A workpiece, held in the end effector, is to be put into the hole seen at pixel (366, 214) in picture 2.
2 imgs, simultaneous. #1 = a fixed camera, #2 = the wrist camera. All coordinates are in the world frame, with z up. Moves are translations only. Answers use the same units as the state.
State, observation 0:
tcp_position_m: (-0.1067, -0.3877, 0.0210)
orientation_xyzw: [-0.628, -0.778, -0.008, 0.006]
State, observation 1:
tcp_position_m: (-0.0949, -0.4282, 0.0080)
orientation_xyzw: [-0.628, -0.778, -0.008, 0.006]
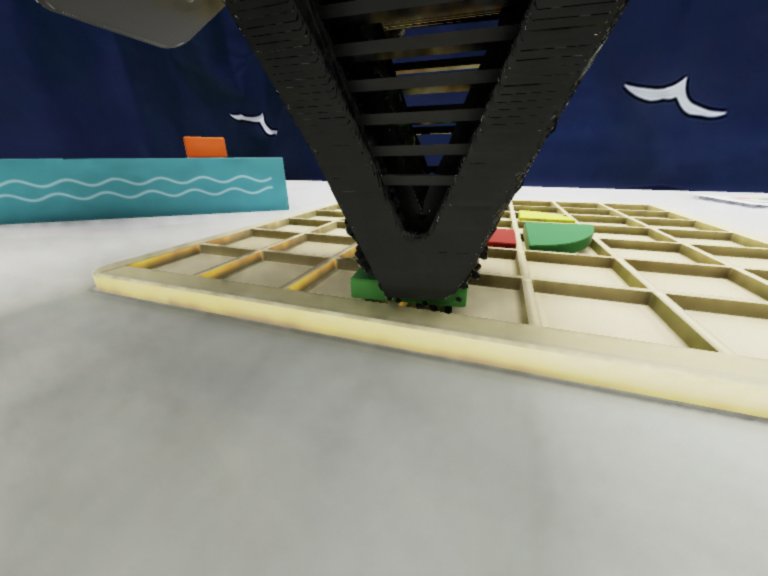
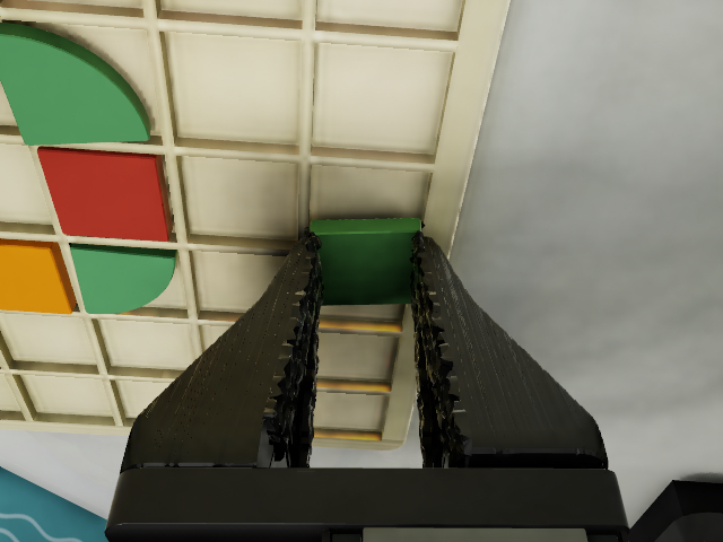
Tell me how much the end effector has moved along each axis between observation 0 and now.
(0.0118, -0.0405, -0.0130)
